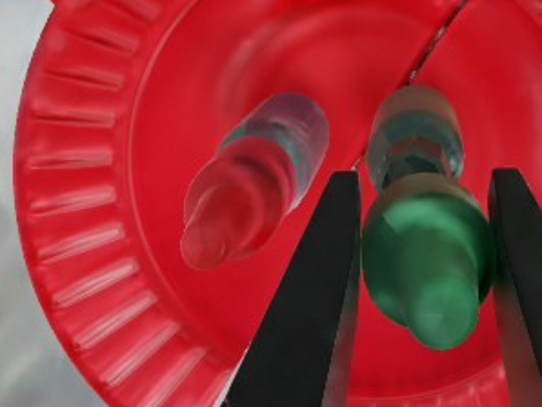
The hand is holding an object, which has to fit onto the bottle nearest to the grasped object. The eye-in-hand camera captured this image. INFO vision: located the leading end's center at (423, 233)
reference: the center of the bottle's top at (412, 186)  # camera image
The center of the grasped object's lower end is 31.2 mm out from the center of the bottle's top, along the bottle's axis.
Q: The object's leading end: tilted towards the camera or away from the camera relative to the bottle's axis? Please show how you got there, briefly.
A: Leading end at (423, 233)
30 mm back along its center line: (430, 309)
If it were straight, that would be at (413, 330)
The difference has a component of 22.7 px towards the camera
At about 8.27 px/mm, that's 22.7 / 8.27 = 2.7 mm
Its back end leans asin(2.7 / 30) = 5° that way, so its leading end points away from the camera
So: away

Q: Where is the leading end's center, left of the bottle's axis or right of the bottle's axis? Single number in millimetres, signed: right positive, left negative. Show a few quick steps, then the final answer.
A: Leading end at (423, 233), bottle at (412, 186)
Gap along the axis ≈ 31.2 mm
Pushed straight on, it lands at (430, 175)
Its miss has a component of 16.1 px right
Scale that way ≈ 4.85 px/mm
Offset = 16.1 / 4.85 = 3.3 mm
So: +3.3

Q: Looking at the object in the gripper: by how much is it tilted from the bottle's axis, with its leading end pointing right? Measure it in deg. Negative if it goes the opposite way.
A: -3

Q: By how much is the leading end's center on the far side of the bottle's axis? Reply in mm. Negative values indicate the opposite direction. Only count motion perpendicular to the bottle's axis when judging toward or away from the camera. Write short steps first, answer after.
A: Leading end at (423, 233), bottle at (412, 186)
Gap along the axis ≈ 31.2 mm
Pushed straight on, it lands at (430, 175)
Its miss has a component of 13.5 px towards the camera
Scale that way ≈ 4.85 px/mm
Offset = 13.5 / 4.85 = 2.8 mm
So: -2.8
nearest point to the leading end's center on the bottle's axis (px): (401, 247)
